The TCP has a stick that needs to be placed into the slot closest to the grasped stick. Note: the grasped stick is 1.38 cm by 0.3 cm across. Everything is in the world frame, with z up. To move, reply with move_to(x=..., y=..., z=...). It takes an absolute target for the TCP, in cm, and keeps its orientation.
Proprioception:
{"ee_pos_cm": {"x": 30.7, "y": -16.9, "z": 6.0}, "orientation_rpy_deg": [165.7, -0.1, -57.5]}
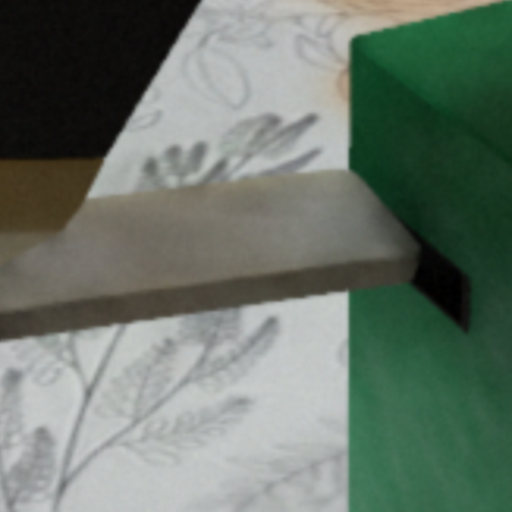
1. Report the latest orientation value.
[165.7, -0.1, -57.5]

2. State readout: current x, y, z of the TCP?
{"x": 30.7, "y": -16.9, "z": 6.0}

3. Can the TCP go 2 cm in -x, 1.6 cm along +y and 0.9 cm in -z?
move_to(x=28.7, y=-15.3, z=5.1)
